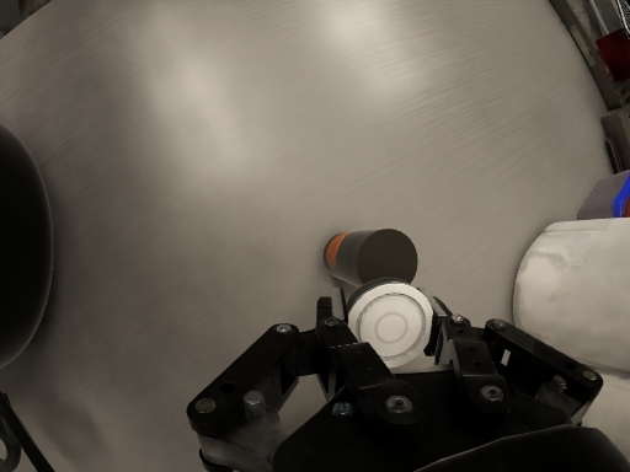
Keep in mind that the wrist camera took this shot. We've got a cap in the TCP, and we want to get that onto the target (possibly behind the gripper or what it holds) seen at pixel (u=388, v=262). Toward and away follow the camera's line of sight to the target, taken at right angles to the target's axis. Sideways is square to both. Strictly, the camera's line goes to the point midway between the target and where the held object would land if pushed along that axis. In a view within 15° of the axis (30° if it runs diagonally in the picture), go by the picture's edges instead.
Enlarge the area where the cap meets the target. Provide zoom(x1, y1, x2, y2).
zoom(170, 130, 450, 410)
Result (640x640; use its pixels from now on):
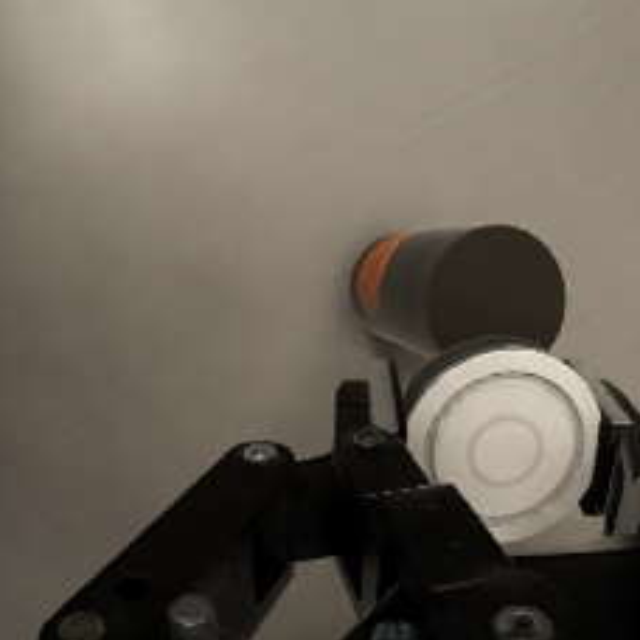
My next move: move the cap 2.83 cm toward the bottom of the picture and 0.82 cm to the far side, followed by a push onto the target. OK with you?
No. That move goes the wrong way. Tilt the cap's tail end 9° toward the top of the picture and 8° to the far side, pivoting on its leading end. Shift the cap 2.83 cm toward the top of the picture and 0.82 cm to the far side. Then push it straight on.
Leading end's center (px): x=490, y=429
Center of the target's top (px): x=499, y=302
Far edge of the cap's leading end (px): x=572, y=457
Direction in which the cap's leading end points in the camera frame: [-0.01, -0.09, 1.00]
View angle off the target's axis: 25°
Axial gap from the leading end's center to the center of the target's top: 3.58 cm
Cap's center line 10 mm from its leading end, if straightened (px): x=511, y=441
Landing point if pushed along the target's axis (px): x=434, y=396
